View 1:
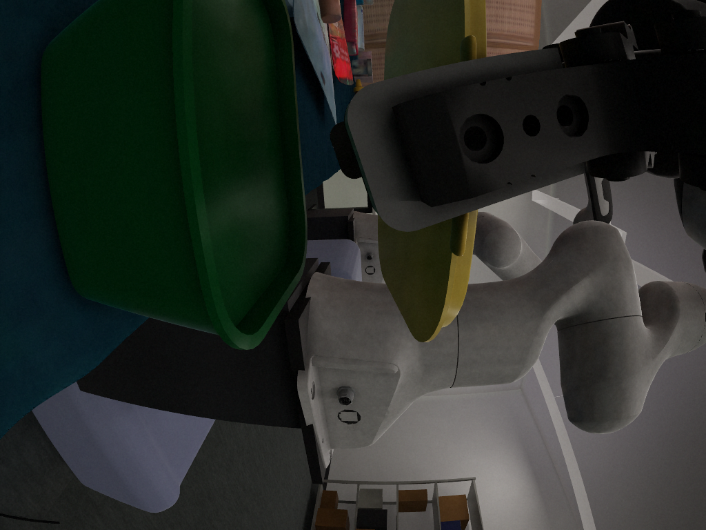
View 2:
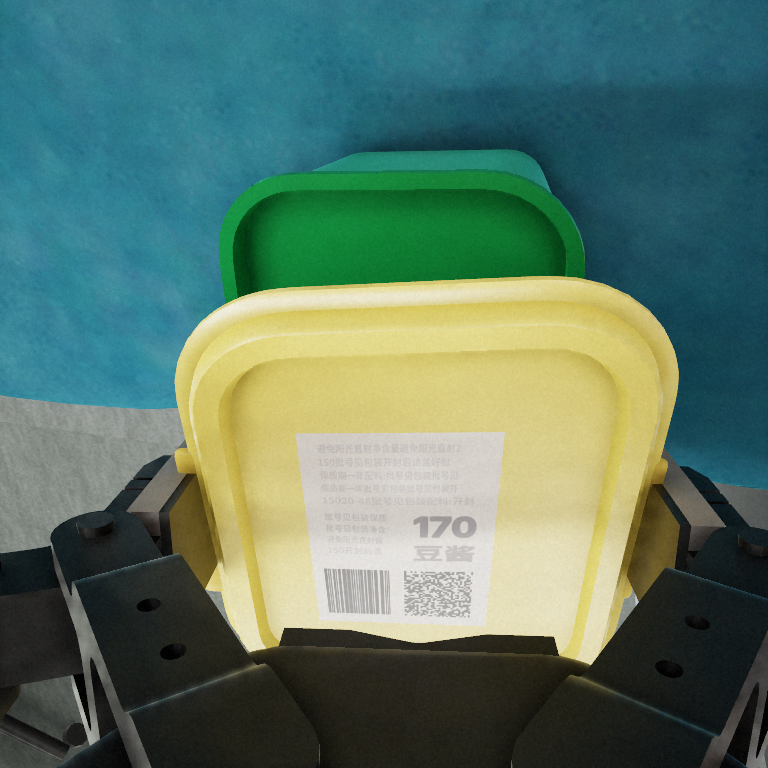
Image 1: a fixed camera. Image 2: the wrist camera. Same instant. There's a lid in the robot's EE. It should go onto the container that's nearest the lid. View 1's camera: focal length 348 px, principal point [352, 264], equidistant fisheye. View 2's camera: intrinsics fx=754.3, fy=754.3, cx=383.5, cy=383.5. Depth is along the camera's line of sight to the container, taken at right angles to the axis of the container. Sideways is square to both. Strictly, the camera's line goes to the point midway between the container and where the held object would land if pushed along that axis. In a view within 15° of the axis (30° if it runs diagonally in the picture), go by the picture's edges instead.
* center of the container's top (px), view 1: [264, 128]
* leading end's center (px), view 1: [405, 133]
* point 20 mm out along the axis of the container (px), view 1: [346, 120]
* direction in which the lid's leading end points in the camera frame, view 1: [-1.00, 0.00, -0.10]
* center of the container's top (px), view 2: [394, 389]
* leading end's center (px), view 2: [417, 516]
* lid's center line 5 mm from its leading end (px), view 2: [416, 538]
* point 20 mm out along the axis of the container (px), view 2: [372, 444]
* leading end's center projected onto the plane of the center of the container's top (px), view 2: [447, 407]
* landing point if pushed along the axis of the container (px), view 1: [279, 141]

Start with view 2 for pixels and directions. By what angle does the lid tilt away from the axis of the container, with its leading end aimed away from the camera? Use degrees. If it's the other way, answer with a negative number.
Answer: -2

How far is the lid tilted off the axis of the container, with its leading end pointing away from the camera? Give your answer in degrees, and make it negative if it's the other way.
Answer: -2

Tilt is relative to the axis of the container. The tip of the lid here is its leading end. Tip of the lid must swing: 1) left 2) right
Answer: 2

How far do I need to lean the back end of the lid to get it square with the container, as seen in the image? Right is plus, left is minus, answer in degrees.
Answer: -11°

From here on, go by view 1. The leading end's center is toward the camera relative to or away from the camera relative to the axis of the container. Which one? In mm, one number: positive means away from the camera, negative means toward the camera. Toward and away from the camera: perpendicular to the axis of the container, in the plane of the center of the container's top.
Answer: 11.4

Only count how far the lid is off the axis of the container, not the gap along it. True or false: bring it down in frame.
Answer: False

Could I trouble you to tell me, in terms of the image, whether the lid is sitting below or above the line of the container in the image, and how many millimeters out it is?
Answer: Below, 3.7 mm
